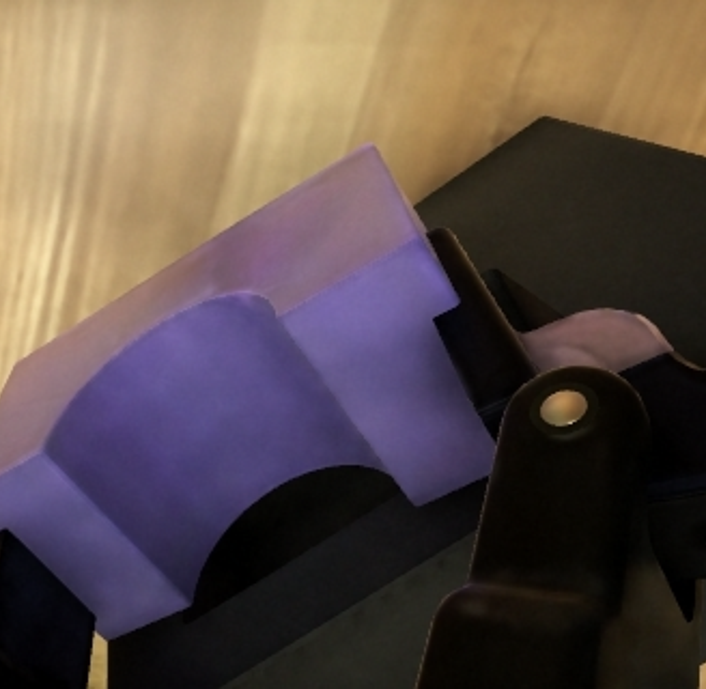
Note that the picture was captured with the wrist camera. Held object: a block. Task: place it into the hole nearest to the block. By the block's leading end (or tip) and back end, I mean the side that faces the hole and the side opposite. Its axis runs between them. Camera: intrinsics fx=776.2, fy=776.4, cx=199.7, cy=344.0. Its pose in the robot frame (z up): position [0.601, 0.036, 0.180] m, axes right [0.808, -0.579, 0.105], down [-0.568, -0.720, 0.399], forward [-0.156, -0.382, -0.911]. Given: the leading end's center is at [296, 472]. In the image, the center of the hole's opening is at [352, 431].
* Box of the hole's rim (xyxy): [166, 266, 620, 631]
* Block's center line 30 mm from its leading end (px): [196, 345]
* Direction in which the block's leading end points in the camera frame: [0.57, 0.72, 0.40]
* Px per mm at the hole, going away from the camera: 3.3
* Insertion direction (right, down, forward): [0.58, 0.72, 0.38]
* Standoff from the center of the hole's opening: 2.0 mm
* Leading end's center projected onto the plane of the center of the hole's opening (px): [303, 480]
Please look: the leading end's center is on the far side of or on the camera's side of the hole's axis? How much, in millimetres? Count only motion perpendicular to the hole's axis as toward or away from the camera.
Camera's side, 2.5 mm
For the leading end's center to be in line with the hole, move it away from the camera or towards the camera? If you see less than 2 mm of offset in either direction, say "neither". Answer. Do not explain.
Away
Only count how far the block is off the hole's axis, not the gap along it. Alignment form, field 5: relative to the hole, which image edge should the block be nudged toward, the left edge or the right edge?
Right edge
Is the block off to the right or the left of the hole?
It's off to the left.
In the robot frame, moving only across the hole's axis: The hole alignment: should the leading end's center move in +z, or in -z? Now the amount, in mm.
-z, 4.0 mm
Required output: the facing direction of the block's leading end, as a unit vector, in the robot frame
[-0.01, -1.00, -0.02]
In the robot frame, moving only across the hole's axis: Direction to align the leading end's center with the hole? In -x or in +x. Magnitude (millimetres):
+x, 11.4 mm
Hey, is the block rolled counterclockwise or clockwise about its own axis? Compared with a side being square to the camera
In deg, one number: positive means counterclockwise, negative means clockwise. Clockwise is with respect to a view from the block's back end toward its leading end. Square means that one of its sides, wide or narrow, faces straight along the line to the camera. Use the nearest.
-21
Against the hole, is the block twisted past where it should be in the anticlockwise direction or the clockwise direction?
clockwise
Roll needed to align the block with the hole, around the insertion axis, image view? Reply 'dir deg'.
ccw 11
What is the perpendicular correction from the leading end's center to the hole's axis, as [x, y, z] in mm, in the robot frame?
[11.4, 0.0, -4.0]
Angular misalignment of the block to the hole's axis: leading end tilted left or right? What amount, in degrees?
Left, 1 degree
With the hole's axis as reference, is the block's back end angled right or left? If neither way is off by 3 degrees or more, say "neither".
neither
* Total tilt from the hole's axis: 1 degree
